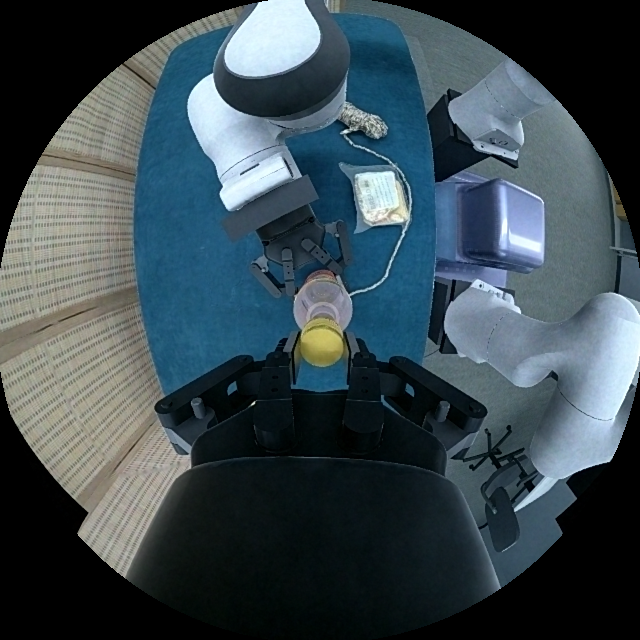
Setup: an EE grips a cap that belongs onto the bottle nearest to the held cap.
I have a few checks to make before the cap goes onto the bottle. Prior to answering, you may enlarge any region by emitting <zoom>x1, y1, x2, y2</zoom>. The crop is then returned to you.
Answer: <zoom>280, 280, 380, 380</zoom>
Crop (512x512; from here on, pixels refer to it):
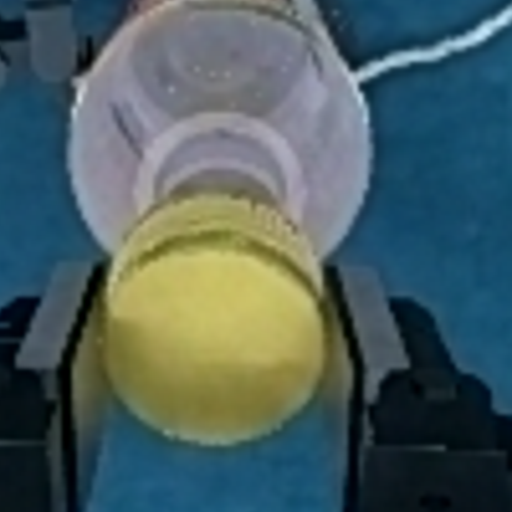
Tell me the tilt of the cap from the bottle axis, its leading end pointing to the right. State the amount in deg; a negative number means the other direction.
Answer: -0.4
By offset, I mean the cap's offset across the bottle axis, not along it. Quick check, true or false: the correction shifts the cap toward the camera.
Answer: False
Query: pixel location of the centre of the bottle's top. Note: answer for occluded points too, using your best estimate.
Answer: (220, 228)
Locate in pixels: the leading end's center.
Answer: (215, 289)
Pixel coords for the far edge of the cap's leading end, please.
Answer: (212, 384)
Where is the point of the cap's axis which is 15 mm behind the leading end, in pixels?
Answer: (214, 331)
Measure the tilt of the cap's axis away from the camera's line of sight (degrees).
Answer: 21.5
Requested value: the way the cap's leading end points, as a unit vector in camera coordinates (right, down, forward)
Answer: [0.01, -0.30, 0.95]
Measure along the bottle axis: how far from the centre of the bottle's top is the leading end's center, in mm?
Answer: Hard to tell at this size: probably 20 to 41 mm. A closer look would help.
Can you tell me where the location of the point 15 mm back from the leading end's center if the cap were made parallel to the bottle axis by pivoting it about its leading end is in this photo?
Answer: (214, 330)
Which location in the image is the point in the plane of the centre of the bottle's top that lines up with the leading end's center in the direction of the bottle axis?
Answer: (218, 215)
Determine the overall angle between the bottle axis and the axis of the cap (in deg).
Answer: 0.4
